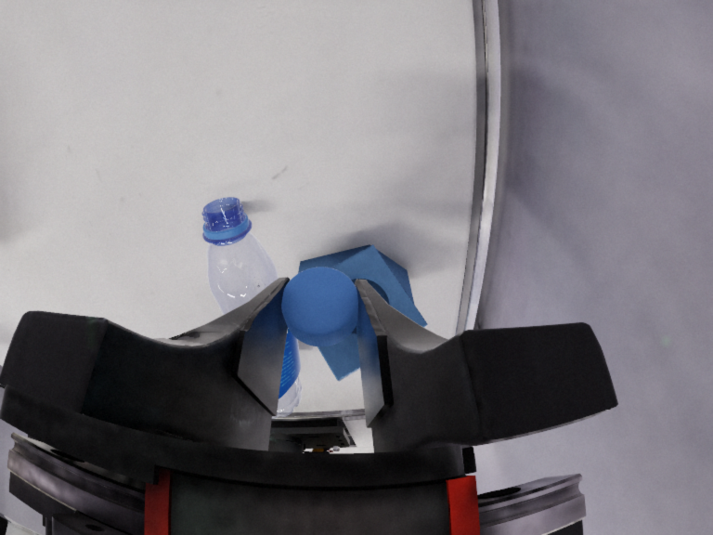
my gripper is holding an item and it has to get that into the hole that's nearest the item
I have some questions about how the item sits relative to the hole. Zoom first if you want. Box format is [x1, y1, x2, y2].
[240, 220, 470, 450]
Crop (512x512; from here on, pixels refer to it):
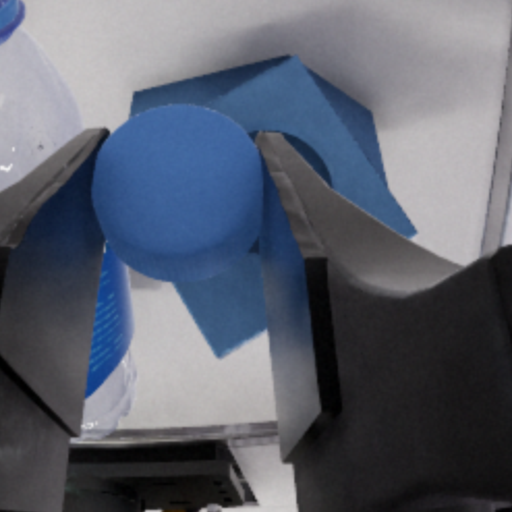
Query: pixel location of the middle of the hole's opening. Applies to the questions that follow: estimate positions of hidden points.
(267, 186)
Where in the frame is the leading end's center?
(181, 205)
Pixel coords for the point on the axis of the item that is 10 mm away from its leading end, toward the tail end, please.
(176, 180)
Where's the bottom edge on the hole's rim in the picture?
(267, 254)
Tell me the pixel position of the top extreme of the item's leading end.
(186, 135)
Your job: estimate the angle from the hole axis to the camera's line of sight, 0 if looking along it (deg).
15 degrees
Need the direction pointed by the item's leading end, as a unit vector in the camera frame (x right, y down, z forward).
[0.00, 0.57, 0.82]
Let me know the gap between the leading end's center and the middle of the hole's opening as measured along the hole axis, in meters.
0.0445 m
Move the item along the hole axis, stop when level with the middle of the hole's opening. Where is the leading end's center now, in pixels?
(197, 245)
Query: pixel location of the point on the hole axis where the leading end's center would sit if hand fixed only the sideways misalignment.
(273, 128)
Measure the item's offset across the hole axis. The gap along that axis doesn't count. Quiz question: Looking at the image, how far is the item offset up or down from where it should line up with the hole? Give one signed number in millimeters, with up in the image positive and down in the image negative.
-16.0 mm
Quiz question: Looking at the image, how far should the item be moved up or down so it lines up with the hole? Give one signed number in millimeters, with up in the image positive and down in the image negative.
+16.0 mm
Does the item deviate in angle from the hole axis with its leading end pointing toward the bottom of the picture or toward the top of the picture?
Down
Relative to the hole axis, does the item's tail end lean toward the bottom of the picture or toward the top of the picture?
Up
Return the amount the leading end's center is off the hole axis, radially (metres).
0.0240 m
